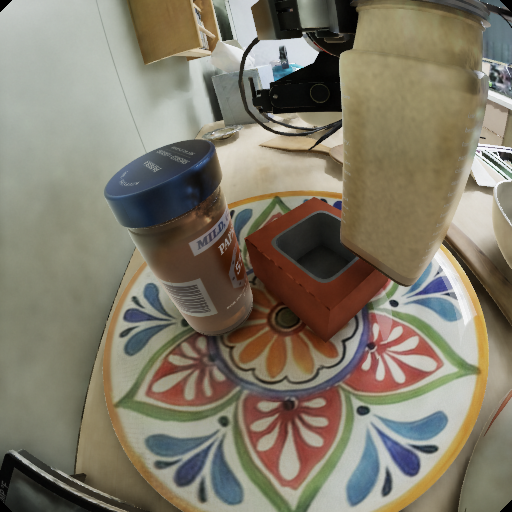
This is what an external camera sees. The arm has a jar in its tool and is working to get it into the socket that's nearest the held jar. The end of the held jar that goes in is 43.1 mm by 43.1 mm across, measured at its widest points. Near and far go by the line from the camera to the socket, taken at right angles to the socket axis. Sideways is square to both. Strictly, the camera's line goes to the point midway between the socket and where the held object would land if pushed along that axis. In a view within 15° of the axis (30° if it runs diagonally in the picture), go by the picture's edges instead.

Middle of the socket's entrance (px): [322, 241]
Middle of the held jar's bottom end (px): [393, 241]
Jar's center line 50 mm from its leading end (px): [414, 146]
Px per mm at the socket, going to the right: 1.6
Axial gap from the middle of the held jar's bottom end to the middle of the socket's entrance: 19.0 mm
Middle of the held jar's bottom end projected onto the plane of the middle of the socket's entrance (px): [385, 267]

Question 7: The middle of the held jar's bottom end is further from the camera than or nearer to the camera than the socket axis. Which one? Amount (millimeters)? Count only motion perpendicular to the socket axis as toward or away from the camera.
Nearer, 12.8 mm

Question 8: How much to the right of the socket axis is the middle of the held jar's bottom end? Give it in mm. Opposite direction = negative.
38.6

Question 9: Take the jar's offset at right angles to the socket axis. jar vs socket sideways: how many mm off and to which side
38.6 mm, right

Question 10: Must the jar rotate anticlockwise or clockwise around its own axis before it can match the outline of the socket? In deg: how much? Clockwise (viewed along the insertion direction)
Clockwise, 1°

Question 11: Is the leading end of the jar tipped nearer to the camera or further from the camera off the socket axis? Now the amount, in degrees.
Further, 4°

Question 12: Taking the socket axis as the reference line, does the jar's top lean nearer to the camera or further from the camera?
Nearer
